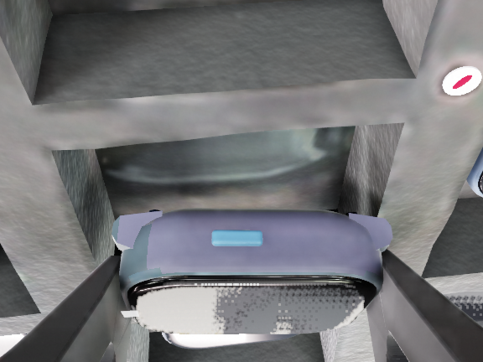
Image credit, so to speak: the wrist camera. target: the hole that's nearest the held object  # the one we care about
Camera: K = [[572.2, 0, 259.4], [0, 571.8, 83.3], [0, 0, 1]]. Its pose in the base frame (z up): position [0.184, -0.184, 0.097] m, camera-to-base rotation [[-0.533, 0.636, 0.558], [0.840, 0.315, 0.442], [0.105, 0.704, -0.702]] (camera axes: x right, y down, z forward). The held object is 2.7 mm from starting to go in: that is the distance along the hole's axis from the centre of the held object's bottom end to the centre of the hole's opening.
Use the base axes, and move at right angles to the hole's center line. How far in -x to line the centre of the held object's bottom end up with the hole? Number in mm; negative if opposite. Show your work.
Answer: Move right ≈ -2.8 mm, along [-0.56, 0.83, 0.00]
Move away from the camera ≈ 1.4 mm, along [0.83, 0.56, 0.00]
x: -2.8 × -0.56 + 1.4 × 0.83 = 2.7 mm
=> -2.7
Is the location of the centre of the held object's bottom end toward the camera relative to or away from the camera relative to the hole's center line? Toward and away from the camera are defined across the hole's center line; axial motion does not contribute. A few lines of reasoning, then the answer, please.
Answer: Leading end at (248, 236), hole at (234, 229)
Gap along the axis ≈ 2.7 mm
Pushed straight in, it lands at (247, 223)
Its miss has a component of 3.6 px toward the camera
Scale that way ≈ 2.67 px/mm
Offset = 3.6 / 2.67 = 1.3 mm
=> Toward
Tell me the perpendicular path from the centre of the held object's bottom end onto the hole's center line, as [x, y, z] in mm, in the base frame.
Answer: [2.7, -1.6, 0.0]
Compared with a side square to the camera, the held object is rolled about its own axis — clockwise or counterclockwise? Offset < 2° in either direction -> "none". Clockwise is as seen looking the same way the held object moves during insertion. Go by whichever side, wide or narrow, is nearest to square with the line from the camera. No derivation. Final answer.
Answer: Clockwise
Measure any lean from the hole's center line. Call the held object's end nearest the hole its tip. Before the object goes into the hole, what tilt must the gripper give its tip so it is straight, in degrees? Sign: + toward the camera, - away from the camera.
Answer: -9°
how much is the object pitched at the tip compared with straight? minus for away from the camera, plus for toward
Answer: +9°
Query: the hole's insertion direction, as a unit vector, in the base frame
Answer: [0.00, 0.00, -1.00]
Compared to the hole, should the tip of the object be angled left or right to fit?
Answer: Left.
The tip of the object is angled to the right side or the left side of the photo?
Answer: It is angled to the right side.
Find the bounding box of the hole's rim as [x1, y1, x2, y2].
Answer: [47, 120, 407, 307]
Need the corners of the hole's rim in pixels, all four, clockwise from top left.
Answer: (47, 144), (407, 120), (356, 284), (108, 307)
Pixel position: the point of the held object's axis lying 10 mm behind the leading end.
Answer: (249, 288)
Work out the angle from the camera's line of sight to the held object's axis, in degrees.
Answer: 69°
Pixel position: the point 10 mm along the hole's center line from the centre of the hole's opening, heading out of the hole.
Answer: (237, 276)
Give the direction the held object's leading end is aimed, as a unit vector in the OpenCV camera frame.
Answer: [-0.03, -0.81, 0.59]
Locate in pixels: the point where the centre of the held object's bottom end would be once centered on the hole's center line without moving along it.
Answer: (235, 241)
